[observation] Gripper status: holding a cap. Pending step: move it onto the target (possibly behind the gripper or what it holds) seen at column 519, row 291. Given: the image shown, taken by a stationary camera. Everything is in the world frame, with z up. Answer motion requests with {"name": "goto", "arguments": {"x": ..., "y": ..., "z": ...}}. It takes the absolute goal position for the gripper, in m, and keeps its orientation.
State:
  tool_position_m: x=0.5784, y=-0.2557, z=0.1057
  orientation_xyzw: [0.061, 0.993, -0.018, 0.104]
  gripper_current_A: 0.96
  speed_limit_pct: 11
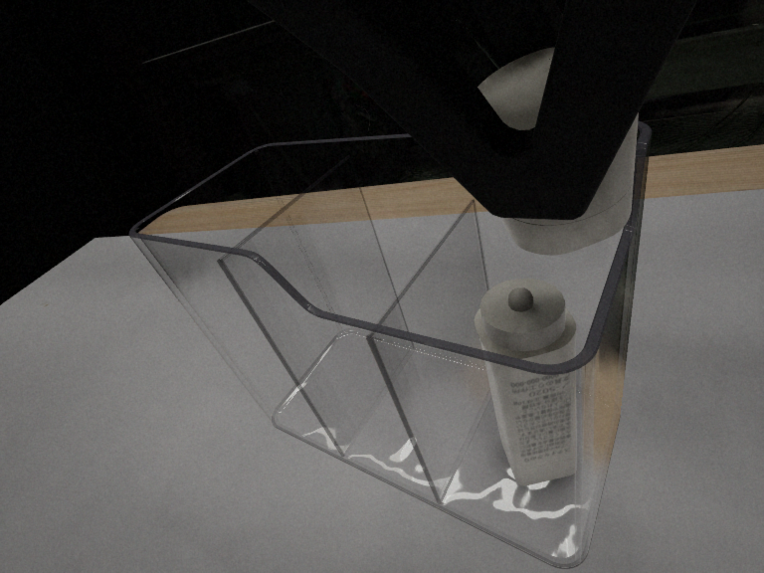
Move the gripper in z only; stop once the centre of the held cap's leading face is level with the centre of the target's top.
{"name": "goto", "arguments": {"x": 0.5784, "y": -0.2557, "z": 0.0866}}

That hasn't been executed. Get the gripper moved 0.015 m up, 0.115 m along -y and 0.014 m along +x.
{"name": "goto", "arguments": {"x": 0.5924, "y": -0.3707, "z": 0.1207}}

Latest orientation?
[0.061, 0.993, -0.018, 0.104]
